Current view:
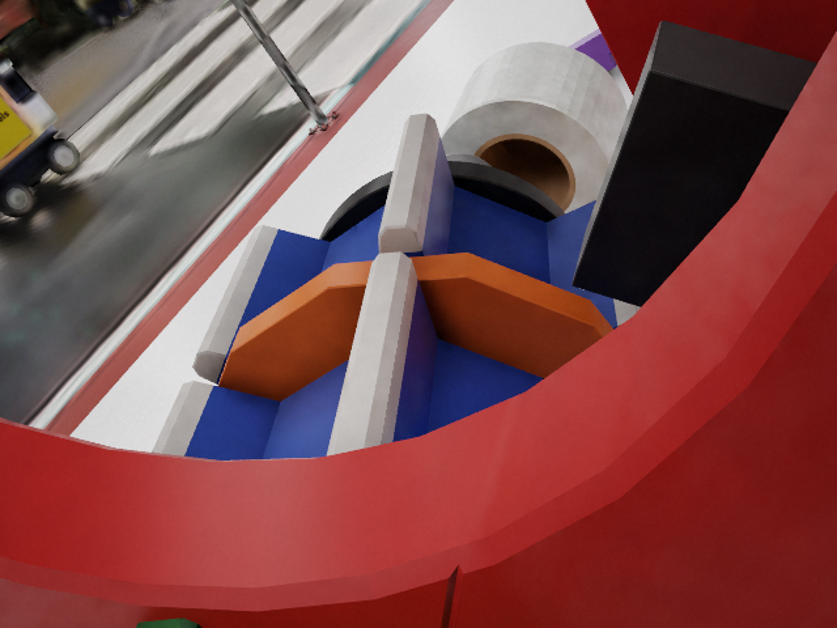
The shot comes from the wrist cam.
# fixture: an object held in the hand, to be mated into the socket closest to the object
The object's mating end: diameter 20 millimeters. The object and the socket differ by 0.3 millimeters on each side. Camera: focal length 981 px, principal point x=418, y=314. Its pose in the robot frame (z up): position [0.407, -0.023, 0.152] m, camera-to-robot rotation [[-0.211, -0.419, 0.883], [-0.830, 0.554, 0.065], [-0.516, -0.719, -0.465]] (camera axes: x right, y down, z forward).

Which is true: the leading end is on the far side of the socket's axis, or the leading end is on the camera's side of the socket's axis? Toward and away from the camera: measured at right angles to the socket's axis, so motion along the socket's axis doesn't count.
far side
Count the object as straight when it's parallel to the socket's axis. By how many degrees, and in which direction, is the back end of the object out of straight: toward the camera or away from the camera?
12°, toward the camera
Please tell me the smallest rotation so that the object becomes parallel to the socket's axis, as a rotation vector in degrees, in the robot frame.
[-1, -2, -14]
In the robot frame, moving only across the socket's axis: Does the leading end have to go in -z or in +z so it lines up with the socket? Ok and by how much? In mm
5 mm -z
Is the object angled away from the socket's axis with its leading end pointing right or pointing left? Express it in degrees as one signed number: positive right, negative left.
-8
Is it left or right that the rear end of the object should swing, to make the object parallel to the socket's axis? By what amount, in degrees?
8 degrees left
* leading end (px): x=460, y=189
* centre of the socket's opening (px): x=521, y=181
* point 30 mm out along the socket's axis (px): x=489, y=269
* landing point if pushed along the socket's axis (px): x=464, y=179
